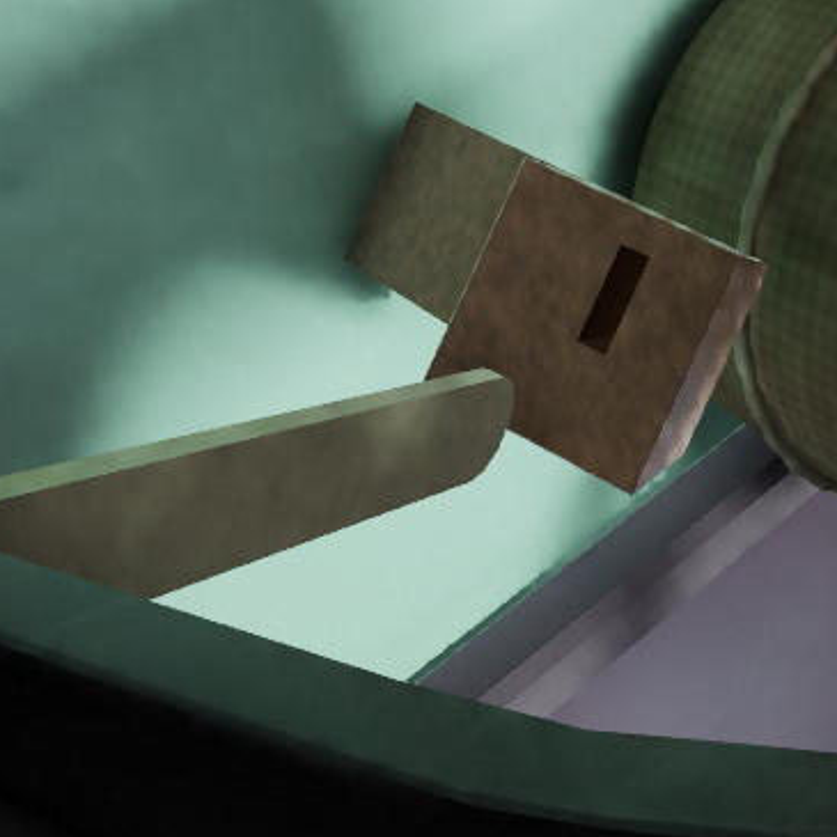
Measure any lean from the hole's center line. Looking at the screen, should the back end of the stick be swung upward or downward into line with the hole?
upward
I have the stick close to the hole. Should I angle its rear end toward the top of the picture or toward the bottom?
Top
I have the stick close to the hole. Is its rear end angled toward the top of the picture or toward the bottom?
Bottom
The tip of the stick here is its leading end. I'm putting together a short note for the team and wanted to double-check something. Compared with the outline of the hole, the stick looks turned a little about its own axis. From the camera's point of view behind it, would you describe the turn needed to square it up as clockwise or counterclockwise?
Clockwise
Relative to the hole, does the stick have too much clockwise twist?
No.
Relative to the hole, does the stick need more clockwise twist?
Yes.
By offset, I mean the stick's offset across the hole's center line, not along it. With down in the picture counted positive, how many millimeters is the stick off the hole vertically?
10 mm
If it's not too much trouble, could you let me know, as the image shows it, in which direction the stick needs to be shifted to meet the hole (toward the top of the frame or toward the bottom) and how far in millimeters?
Toward the top of the frame, 10 mm
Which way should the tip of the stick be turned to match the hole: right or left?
Left
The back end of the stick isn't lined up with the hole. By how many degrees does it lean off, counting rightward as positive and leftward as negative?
-11°
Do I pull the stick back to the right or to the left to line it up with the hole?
right
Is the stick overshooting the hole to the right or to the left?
left
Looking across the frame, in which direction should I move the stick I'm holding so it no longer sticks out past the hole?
To the right.
